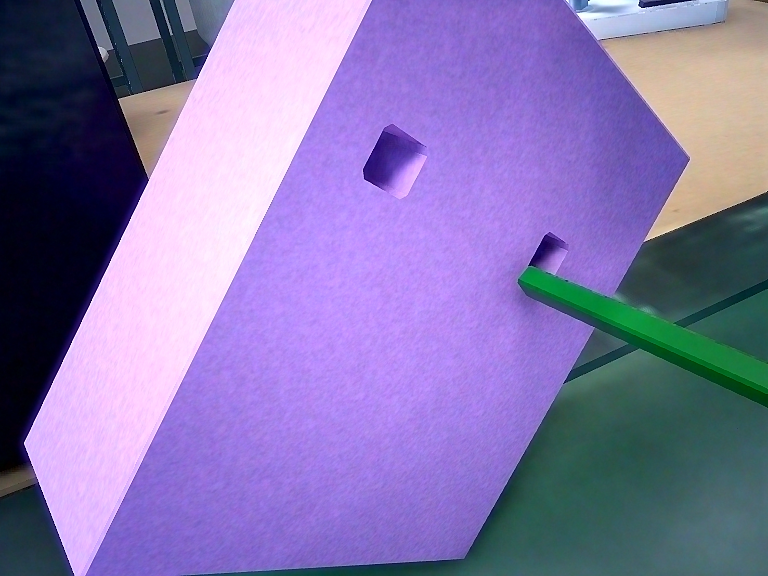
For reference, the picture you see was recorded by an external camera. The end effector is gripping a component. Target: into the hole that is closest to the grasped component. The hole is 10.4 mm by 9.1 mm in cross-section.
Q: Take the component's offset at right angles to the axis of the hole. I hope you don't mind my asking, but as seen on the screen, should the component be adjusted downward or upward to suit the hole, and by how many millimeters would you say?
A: Upward, 5.8 mm

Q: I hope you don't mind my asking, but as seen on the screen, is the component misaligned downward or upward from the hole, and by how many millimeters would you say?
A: Downward, 5.8 mm

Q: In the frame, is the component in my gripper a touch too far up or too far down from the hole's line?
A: down

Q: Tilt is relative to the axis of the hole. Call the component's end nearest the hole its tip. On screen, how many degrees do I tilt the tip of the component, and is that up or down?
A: 3°, up

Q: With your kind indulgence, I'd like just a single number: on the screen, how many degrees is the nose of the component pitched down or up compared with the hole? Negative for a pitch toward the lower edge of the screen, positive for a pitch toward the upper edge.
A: -3°

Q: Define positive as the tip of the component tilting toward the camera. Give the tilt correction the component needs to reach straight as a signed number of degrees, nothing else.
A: 8

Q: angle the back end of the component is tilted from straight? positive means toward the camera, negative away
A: +8°

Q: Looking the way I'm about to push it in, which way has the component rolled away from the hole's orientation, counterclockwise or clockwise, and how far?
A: Clockwise, 19°.

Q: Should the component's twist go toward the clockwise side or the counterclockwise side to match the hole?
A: counterclockwise

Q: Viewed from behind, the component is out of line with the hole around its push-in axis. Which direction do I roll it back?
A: Counterclockwise

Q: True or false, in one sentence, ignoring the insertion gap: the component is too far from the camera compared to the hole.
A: False, it is not too far from the camera.

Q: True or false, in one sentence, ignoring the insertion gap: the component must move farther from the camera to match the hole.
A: True, it must move farther from the camera.
